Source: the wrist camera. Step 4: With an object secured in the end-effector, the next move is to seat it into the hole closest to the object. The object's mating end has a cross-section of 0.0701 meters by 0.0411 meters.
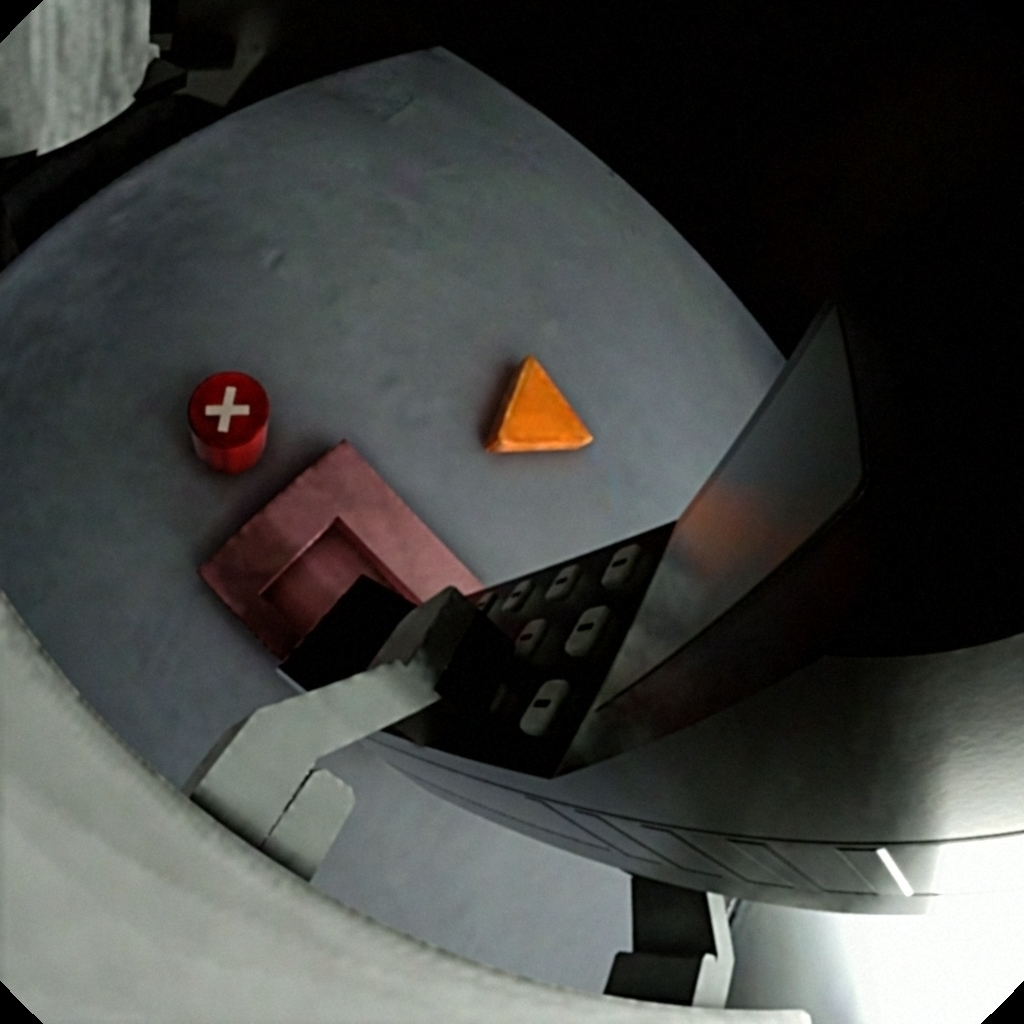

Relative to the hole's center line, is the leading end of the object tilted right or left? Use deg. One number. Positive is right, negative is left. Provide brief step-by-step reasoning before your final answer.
Leading end at [387, 692]
50 mm back along its center line: [447, 697]
If it were straight, that would be at [439, 713]
The difference has a component of 8.3 px right
At about 3.58 px/mm, that's 8.3 / 3.58 = 2.3 mm
Its rear end leans asin(2.3 / 50) = 3° that way, so its leading end points left
Answer: -3
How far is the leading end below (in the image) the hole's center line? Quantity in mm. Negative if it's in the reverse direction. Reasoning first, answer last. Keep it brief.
Leading end at [387, 692], hole at [366, 622]
Gap along the axis ≈ 10.7 mm
Pushed straight in, it lands at [380, 689]
Its miss has a component of 66.7 px down in the image
Scale that way ≈ 2.65 px/mm
Offset = 66.7 / 2.65 = 25.2 mm
Answer: 25.2
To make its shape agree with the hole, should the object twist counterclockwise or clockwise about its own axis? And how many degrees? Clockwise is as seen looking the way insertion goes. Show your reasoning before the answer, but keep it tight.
Across its leading end, its midline runs from [353, 737] to [420, 649]
Matched to the hole, that would run from [352, 736] to [421, 650]
So it's rolled about 1° counterclockwise
Answer: Clockwise, 1 deg
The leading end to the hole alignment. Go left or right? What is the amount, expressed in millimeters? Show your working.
Leading end at [387, 692], hole at [366, 622]
Gap along the axis ≈ 10.7 mm
Pushed straight in, it lands at [380, 689]
Its miss has a component of 14.8 px right
Scale that way ≈ 2.58 px/mm
Offset = 14.8 / 2.58 = 5.7 mm
Answer: Left, 5.7 mm
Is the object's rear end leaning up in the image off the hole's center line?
Yes
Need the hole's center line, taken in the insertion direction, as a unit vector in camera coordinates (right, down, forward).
[-0.50, 0.24, 0.83]
